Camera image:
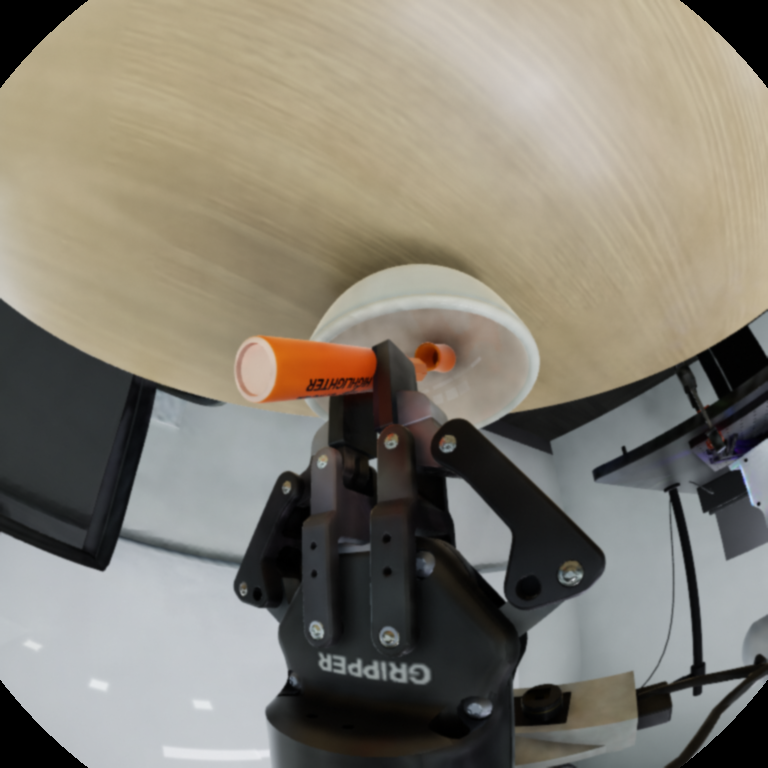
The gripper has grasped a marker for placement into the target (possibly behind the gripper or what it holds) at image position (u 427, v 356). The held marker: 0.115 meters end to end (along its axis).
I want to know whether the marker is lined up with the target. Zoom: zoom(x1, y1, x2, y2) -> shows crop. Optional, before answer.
zoom(390, 330, 490, 430)
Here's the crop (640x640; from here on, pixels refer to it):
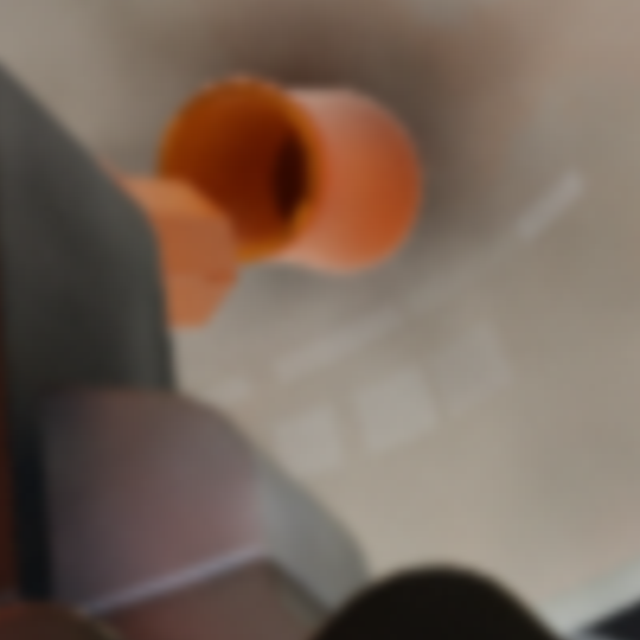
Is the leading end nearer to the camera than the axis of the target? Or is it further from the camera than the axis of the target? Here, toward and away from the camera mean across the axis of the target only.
nearer
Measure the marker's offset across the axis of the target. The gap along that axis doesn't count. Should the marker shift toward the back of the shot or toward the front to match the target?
Toward the back
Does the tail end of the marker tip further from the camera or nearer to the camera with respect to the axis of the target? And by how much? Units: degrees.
Can't tell exactly from this view: somewhere between 30° nearer and 1° nearer. I'd look again from closer, or from another side.
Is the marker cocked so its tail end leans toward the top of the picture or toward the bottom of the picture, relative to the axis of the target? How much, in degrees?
Can't tell exactly from this view: probably between 15° up and 14° down. I'd look again from closer, or from another side.
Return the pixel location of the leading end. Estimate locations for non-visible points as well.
(166,258)
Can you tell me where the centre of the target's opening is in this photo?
(236,171)
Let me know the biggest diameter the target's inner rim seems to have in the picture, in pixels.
155 px
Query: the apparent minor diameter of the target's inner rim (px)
143 px
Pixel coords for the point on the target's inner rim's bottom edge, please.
(233,250)
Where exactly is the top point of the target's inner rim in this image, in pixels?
(240,92)
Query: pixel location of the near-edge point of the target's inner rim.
(310,174)
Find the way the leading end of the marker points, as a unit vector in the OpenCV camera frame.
[0.45, -0.03, 0.89]
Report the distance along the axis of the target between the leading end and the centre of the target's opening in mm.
20.0 mm
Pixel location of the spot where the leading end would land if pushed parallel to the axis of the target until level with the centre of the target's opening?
(256,258)
